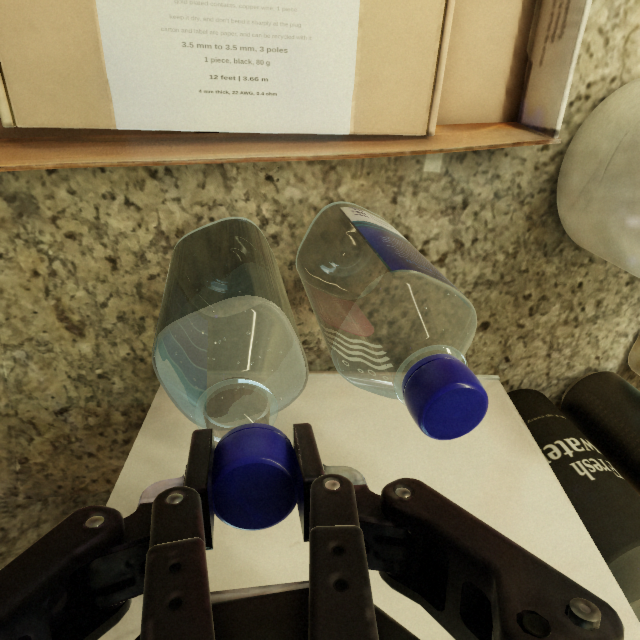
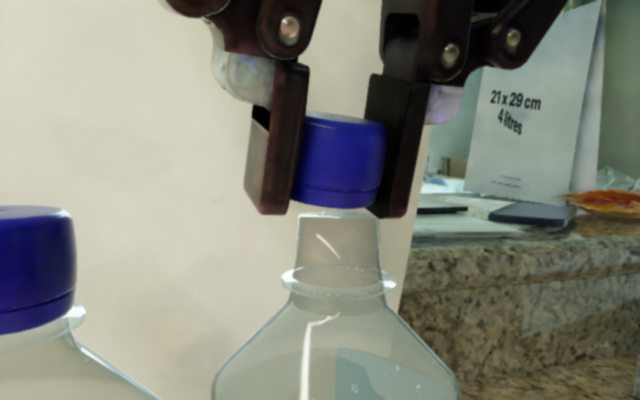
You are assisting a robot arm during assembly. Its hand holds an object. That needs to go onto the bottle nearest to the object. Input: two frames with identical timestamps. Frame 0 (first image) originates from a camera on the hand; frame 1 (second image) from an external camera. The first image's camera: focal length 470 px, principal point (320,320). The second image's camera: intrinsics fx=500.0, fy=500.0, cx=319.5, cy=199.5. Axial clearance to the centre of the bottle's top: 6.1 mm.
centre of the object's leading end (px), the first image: (254,456)
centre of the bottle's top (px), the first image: (239,445)
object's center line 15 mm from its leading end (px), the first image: (254,483)
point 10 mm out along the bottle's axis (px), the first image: (240,465)
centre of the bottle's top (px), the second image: (339,215)
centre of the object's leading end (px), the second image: (323,194)
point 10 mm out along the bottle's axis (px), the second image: (339,180)
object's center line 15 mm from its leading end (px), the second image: (331,141)
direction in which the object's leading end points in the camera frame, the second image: [-0.14, 0.96, 0.24]
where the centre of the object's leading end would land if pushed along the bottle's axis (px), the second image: (323,216)
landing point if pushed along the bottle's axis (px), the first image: (252,444)

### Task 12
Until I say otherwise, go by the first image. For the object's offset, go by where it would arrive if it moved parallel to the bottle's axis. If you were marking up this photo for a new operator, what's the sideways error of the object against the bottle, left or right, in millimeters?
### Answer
Right, 4.9 mm

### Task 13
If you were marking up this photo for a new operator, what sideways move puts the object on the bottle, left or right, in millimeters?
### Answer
Left, 4.9 mm

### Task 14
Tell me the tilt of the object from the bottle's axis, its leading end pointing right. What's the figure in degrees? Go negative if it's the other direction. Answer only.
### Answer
3

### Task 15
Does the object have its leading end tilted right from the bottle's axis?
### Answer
yes

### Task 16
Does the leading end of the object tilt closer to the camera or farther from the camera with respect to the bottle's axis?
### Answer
farther

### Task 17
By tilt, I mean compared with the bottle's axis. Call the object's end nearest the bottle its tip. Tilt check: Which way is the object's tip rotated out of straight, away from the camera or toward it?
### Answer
The tip is rotated 10° away from the camera.

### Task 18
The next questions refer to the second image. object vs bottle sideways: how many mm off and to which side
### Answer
4.5 mm, left

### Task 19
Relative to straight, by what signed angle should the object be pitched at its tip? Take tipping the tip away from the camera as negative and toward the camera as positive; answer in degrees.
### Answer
+8°

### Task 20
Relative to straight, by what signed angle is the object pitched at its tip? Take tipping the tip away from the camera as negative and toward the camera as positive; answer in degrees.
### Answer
-8°
